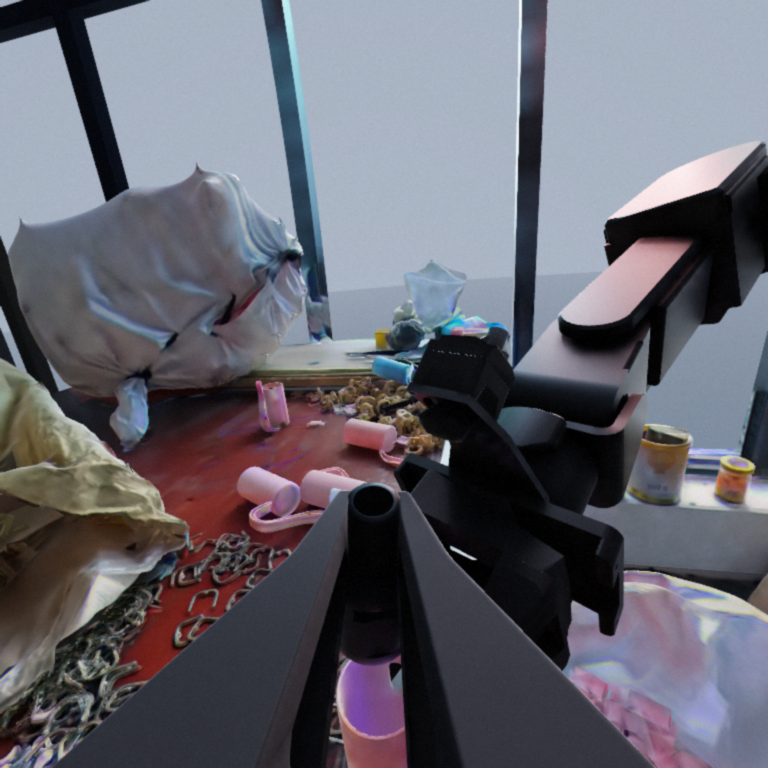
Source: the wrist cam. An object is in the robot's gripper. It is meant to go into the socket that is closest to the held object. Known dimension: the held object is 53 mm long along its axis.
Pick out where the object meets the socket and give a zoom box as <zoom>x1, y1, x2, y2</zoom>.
<zoom>110, 318, 560, 768</zoom>
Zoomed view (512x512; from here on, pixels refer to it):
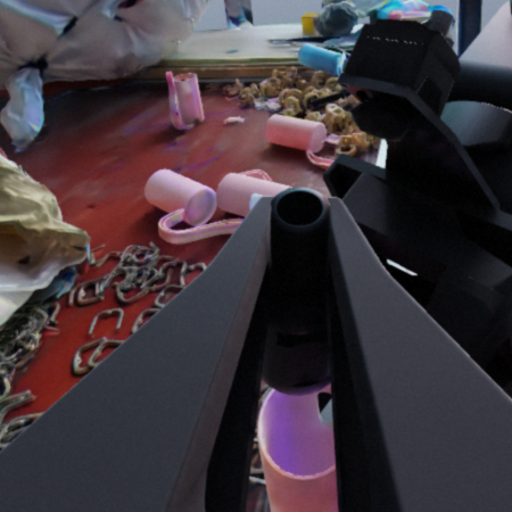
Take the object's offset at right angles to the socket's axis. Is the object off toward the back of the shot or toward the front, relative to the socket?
Toward the back
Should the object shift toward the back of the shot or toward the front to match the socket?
Toward the front
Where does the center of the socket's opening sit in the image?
[307, 419]
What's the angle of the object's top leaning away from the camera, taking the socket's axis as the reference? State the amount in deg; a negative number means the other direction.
-10.9
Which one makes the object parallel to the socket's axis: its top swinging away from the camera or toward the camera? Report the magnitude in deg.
10.9° away
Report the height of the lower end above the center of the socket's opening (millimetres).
29
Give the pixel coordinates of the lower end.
[298, 343]
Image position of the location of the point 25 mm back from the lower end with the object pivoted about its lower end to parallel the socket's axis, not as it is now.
[290, 272]
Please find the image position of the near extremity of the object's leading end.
[304, 397]
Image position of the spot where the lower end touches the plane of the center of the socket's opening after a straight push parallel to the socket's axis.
[307, 413]
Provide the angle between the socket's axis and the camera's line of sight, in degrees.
33.3
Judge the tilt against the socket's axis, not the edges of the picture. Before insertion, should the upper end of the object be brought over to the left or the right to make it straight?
left
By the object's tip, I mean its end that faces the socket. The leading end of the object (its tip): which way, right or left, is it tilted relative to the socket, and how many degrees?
Left, 4.3°
